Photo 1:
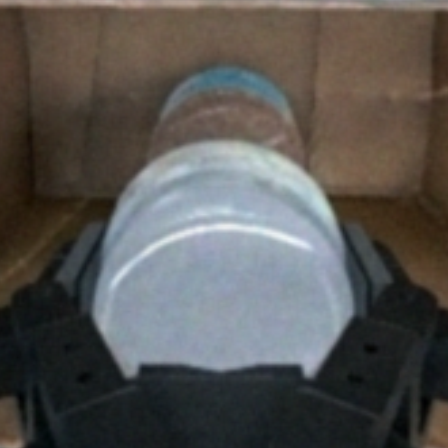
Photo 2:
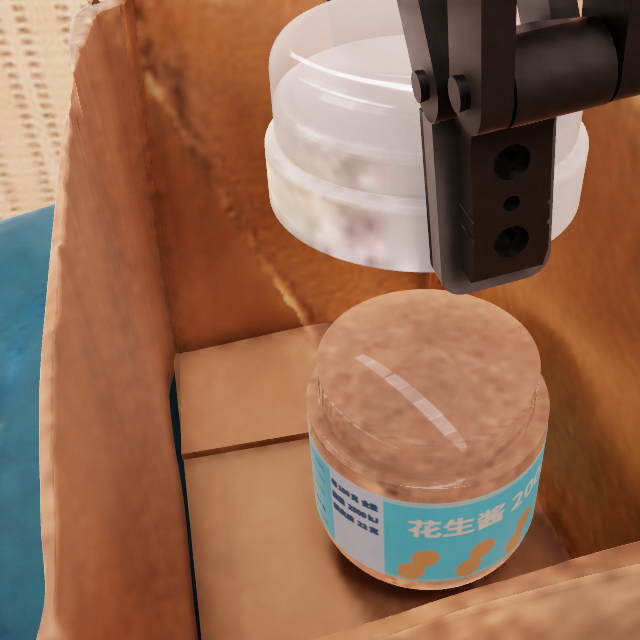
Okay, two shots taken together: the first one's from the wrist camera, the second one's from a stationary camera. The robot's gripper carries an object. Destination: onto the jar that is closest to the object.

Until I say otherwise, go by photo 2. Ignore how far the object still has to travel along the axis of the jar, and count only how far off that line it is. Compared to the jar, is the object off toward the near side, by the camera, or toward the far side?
Toward the near side, 1 mm.
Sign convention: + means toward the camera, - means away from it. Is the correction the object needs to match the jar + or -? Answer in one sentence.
The correction is -.
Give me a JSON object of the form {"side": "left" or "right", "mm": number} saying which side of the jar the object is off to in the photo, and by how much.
{"side": "left", "mm": 2}
